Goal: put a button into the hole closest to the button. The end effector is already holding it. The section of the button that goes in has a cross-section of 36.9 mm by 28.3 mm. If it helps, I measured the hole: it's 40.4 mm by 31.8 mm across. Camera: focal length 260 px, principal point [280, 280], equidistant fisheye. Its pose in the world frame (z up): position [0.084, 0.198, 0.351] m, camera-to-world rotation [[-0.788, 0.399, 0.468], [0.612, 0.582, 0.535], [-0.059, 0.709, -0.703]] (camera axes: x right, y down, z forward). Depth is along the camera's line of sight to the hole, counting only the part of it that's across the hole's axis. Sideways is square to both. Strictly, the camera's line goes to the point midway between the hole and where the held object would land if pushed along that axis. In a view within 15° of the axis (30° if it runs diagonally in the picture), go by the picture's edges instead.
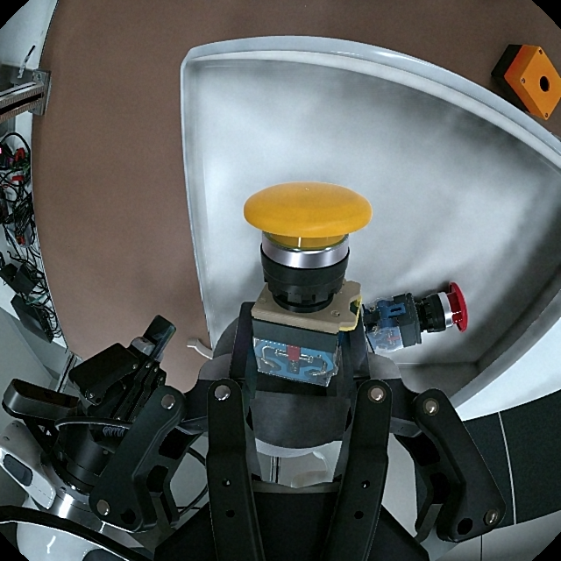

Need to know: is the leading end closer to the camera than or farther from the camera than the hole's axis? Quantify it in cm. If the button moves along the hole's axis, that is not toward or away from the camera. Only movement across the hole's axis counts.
0.0 cm

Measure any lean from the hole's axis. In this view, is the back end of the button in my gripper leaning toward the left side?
Yes

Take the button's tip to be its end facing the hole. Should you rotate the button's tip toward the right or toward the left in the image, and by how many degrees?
Toward the left, 10°

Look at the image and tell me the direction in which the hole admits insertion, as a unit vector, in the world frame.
[0.70, 0.71, 0.00]

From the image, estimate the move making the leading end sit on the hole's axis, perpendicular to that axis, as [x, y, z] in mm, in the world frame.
[0.0, 0.0, 0.5]

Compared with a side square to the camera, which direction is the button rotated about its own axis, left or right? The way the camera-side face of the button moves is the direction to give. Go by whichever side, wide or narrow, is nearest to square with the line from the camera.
left

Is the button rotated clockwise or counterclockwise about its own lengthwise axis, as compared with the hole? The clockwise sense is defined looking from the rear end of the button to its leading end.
clockwise

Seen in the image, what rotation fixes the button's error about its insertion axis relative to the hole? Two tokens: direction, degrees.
anticlockwise 13

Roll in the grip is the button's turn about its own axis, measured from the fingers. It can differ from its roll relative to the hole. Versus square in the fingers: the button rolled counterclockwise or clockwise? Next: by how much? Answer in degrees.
clockwise, 13°

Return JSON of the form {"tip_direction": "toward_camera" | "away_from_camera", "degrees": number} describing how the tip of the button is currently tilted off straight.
{"tip_direction": "toward_camera", "degrees": 6}

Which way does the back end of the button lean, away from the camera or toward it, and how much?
Away from the camera, 6 degrees.
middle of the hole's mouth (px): [296, 364]
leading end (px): [299, 358]
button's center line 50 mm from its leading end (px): [303, 272]
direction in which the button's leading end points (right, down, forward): [0.01, 0.81, 0.59]
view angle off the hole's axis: 28°
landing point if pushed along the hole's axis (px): [296, 364]
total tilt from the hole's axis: 12°
